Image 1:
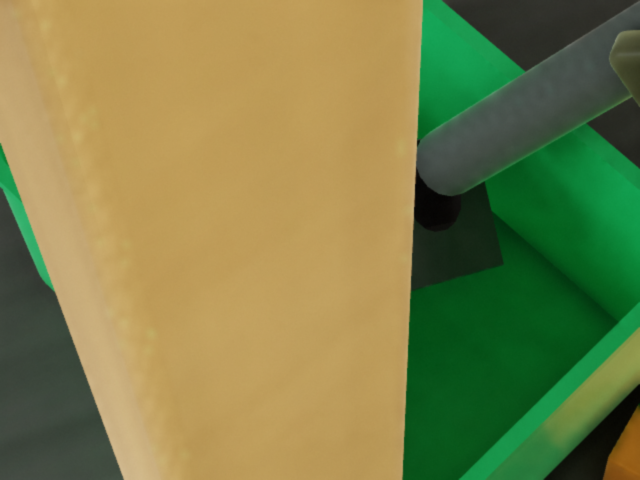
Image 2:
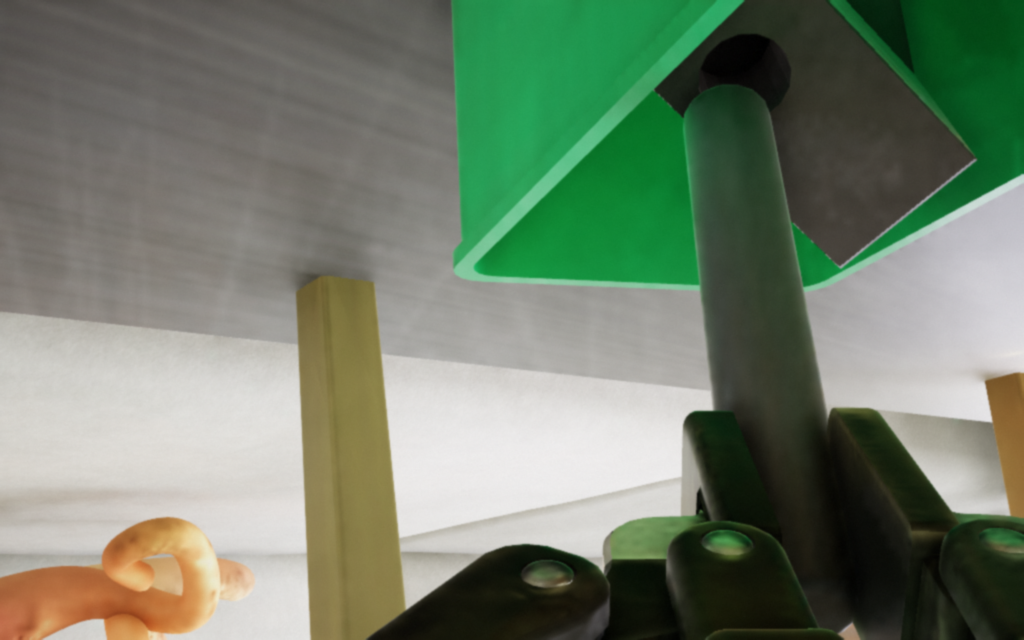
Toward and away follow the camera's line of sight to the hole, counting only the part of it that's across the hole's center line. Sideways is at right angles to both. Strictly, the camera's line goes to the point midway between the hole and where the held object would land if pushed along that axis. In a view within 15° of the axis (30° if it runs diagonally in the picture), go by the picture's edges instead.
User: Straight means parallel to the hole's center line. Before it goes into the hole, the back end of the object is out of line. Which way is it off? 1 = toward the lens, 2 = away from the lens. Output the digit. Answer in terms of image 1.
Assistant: 1
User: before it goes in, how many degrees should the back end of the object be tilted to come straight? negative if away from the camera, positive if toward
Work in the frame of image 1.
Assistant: -9°
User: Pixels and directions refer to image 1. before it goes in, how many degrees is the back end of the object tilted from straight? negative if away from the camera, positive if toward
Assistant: +9°
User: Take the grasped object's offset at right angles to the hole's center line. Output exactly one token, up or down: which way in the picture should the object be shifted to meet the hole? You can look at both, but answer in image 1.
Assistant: down
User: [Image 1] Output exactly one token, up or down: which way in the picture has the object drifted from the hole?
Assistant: up
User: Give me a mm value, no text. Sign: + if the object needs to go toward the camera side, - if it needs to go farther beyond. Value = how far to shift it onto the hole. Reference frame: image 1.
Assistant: -0.8
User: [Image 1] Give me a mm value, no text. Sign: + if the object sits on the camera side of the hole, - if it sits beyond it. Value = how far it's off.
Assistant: 0.8
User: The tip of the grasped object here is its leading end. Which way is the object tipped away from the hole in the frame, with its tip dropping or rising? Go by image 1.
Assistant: dropping
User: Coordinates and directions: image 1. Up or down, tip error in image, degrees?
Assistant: Down 10°
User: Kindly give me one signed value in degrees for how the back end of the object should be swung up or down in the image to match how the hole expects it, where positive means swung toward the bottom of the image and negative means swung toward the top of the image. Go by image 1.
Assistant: +10°
